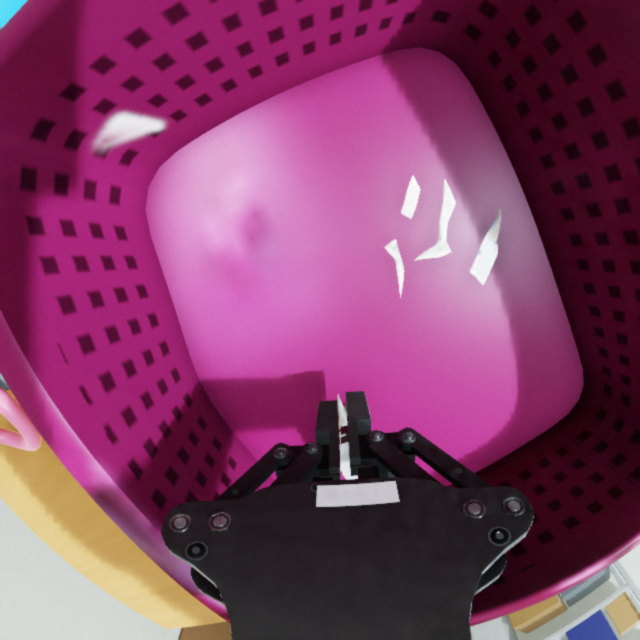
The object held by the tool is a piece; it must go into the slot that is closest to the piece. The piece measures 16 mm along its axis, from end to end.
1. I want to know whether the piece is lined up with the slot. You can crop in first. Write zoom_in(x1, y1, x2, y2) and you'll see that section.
zoom_in(290, 380, 390, 480)
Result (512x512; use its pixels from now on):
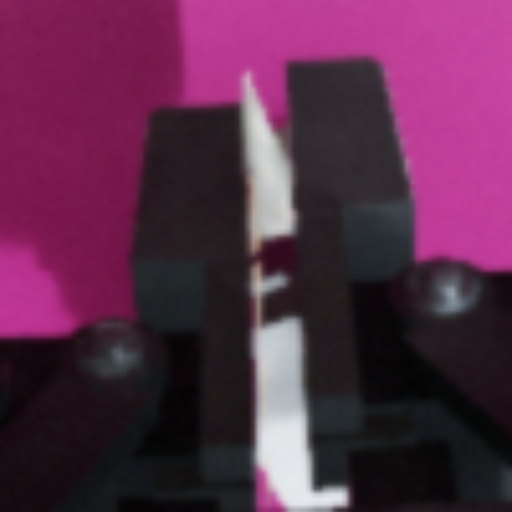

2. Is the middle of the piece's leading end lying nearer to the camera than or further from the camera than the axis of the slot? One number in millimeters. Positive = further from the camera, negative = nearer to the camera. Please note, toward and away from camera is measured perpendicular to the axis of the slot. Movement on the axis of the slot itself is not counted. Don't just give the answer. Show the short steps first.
Leading end at (274, 236), slot at (262, 286)
Gap along the axis ≈ 5.1 mm
Pushed straight in, it lands at (298, 284)
Its miss has a component of 14.0 px nearer to the camera
Scale that way ≈ 6.58 px/mm
Offset = 14.0 / 6.58 = 2.1 mm
=> -2.1

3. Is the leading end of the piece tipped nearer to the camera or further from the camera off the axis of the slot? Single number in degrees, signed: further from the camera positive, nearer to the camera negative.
8

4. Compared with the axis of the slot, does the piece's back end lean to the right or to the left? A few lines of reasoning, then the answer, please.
Leading end at (274, 236)
10 mm back along its center line: (257, 134)
If it were straight, that would be at (225, 137)
The difference has a component of 30.0 px to the right
At about 13.1 px/mm, that's 30.0 / 13.1 = 2.3 mm
Its back end leans asin(2.3 / 10) = 13° that way, so its leading end points to the left
=> right
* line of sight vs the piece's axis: 52°
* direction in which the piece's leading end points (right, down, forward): [0.17, 0.93, 0.32]
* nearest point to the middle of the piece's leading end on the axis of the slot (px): (237, 239)
